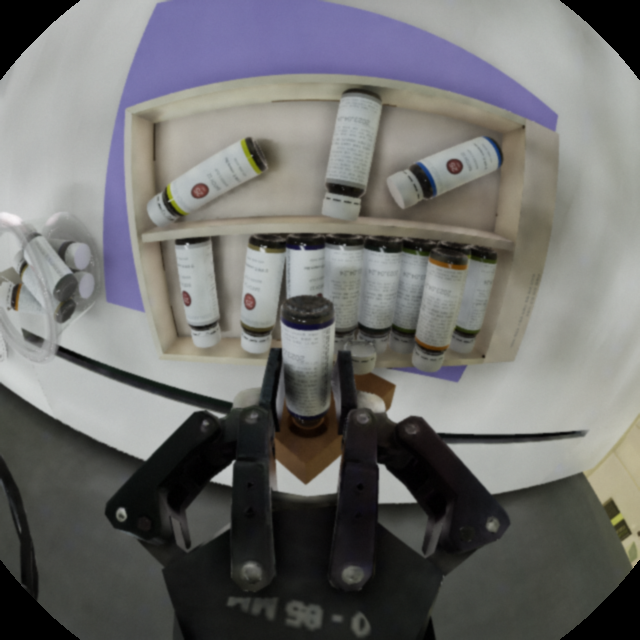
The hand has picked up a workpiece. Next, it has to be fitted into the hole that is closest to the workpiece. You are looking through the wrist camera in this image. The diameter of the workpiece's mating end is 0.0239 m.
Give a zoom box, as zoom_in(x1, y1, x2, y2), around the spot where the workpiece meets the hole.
zoom_in(210, 260, 450, 500)
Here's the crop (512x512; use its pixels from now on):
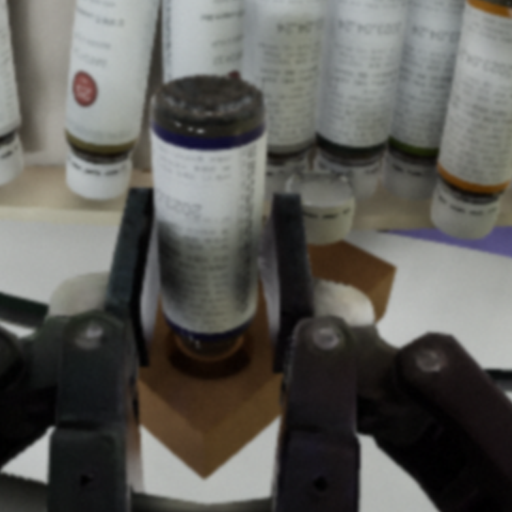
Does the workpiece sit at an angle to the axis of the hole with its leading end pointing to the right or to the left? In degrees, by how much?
0°
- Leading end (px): [209, 335]
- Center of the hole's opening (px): [209, 345]
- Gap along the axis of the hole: 5 mm
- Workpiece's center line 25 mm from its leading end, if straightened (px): [209, 265]
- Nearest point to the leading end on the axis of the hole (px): [209, 333]
